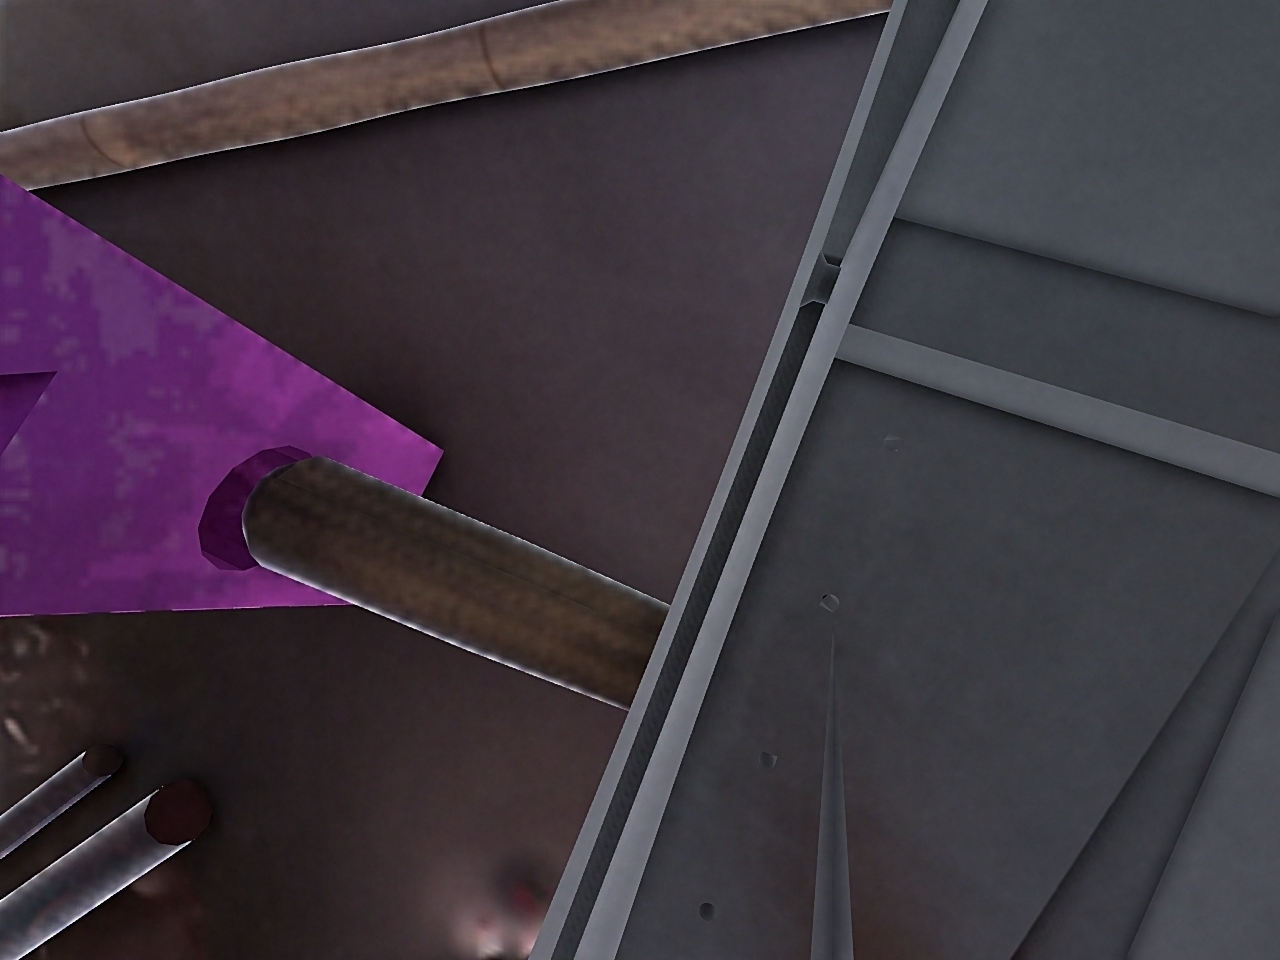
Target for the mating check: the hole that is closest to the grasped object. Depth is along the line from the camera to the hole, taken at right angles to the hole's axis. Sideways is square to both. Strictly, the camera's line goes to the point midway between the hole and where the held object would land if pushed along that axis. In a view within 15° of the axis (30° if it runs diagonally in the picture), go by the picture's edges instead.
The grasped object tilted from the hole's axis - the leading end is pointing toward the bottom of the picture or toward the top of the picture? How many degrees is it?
2° down

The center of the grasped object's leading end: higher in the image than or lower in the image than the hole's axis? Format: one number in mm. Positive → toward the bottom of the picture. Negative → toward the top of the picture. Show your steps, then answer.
Leading end at (277, 502), hole at (266, 508)
Gap along the axis ≈ 2.7 mm
Pushed straight in, it lands at (268, 497)
Its miss has a component of 10.6 px toward the top of the picture
Scale that way ≈ 4.42 px/mm
Offset = 10.6 / 4.42 = 2.4 mm
Answer: -2.4

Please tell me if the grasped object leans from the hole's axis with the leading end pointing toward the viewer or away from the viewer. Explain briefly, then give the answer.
If it were straight, the grasped object would be seen about 52° from end-on
It's seen about 57° from end-on
Its tail end leans 57 - 52 = 5° away from the viewer, so its leading end points toward the viewer
Answer: Toward

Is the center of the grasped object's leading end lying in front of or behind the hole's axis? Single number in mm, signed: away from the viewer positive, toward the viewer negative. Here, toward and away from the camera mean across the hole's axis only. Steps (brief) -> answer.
Leading end at (277, 502), hole at (266, 508)
Gap along the axis ≈ 2.7 mm
Pushed straight in, it lands at (268, 497)
Its miss has a component of 5.0 px toward the viewer
Scale that way ≈ 2.98 px/mm
Offset = 5.0 / 2.98 = 1.7 mm
Answer: -1.7
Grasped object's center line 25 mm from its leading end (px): (371, 540)
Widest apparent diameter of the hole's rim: 147 px
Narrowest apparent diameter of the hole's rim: 93 px
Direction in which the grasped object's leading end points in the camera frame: [-0.93, -0.37, 0.05]
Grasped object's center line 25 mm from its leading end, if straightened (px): (365, 542)
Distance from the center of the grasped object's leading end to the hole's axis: 2.9 mm
